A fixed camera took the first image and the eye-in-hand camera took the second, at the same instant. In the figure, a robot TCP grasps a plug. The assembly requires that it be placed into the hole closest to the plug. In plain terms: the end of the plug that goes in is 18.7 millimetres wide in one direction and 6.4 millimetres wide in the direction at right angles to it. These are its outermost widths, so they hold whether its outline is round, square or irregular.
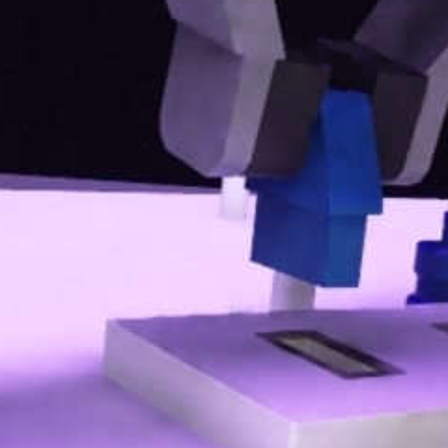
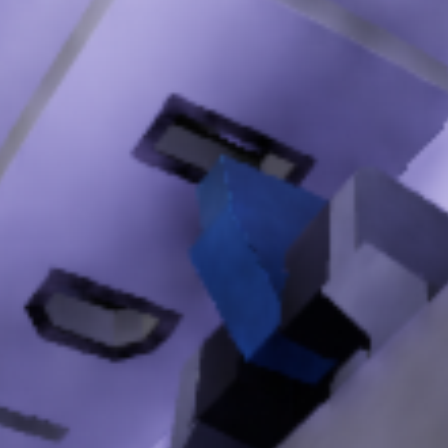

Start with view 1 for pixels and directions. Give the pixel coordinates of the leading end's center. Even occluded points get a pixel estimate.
(302, 273)
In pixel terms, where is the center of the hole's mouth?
(327, 352)
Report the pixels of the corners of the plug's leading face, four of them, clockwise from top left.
(249, 260), (283, 260), (359, 287), (323, 288)
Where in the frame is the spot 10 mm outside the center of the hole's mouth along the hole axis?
(336, 287)
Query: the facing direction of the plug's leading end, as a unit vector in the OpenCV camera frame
[-0.11, 0.97, 0.22]
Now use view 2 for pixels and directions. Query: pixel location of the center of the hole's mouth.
(225, 157)
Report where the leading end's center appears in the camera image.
(269, 196)
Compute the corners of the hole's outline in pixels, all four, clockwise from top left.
(179, 112), (297, 165), (268, 200), (151, 150)
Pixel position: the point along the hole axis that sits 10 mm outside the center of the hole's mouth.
(232, 204)
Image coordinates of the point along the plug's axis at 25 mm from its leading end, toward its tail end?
(299, 339)
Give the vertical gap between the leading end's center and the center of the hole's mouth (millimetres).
11.6 mm
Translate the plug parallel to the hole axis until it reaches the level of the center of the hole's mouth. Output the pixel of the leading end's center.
(258, 142)
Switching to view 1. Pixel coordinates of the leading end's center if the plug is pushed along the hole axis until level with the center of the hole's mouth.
(293, 349)
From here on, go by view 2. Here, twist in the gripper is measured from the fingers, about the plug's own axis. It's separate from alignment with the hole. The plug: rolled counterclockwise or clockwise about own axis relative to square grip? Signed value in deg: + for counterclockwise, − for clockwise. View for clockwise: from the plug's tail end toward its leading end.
0.5
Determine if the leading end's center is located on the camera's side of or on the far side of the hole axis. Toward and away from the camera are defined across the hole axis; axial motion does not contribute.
Camera's side
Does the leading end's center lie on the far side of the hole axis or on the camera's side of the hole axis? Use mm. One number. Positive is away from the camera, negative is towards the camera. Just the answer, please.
-1.7
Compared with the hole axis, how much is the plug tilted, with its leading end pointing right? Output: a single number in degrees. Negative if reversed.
-0.8
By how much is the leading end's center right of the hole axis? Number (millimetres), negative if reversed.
4.9
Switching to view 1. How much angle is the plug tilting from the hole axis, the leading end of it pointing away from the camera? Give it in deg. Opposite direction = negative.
-0.7
